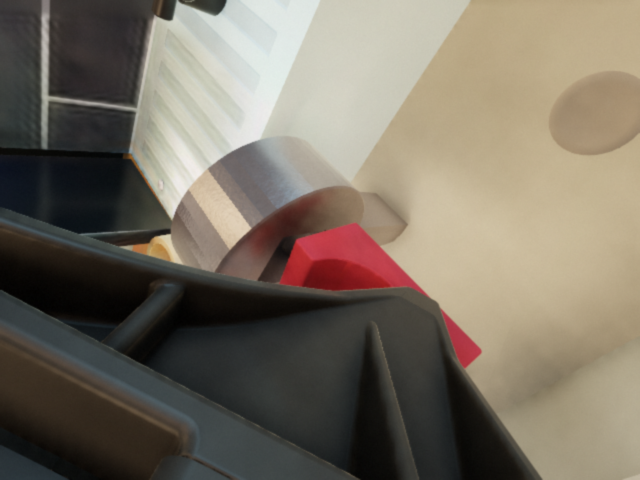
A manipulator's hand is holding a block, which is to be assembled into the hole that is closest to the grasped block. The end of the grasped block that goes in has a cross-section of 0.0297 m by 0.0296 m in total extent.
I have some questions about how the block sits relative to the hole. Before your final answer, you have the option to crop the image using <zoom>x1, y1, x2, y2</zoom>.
<zoom>200, 170, 380, 350</zoom>
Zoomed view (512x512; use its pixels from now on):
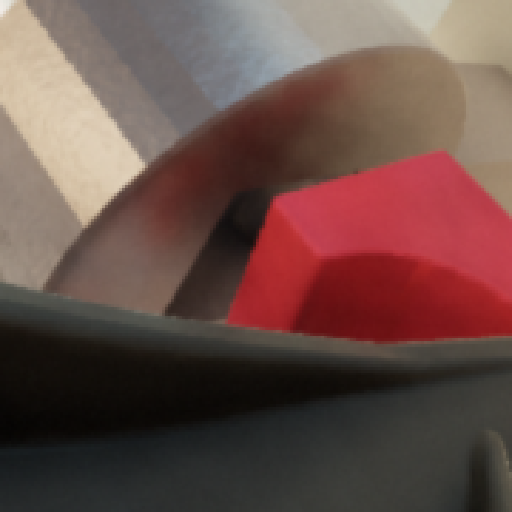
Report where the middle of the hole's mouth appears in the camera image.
(267, 252)
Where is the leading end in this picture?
(327, 247)
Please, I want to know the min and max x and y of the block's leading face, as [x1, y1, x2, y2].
[210, 145, 444, 350]
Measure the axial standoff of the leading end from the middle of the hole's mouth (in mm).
8.8 mm
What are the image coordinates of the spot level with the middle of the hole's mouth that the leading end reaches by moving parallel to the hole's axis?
(289, 201)
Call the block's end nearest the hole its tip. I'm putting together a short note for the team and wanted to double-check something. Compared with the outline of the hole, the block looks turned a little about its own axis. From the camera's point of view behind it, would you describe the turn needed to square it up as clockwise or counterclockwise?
Clockwise
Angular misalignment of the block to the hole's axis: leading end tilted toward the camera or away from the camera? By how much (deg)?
Away, 4°
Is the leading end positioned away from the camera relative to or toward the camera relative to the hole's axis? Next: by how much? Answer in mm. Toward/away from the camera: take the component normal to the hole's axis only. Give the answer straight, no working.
Toward, 9.1 mm
